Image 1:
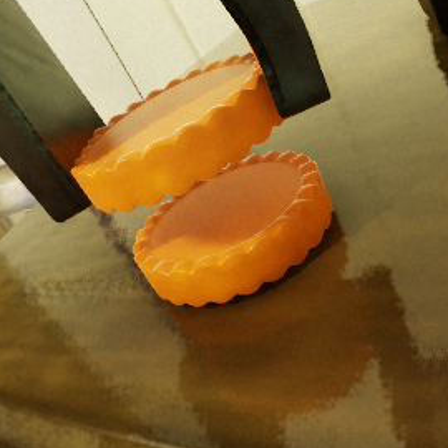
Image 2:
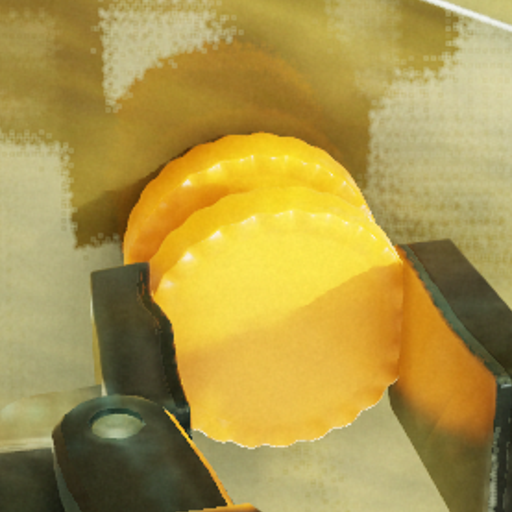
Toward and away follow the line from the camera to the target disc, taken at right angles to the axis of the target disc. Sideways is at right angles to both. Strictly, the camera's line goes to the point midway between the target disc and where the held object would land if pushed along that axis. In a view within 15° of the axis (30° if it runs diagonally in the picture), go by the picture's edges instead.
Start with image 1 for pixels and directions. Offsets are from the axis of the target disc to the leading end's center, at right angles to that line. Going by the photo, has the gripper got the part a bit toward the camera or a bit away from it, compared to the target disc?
A bit toward the camera, 2 mm.
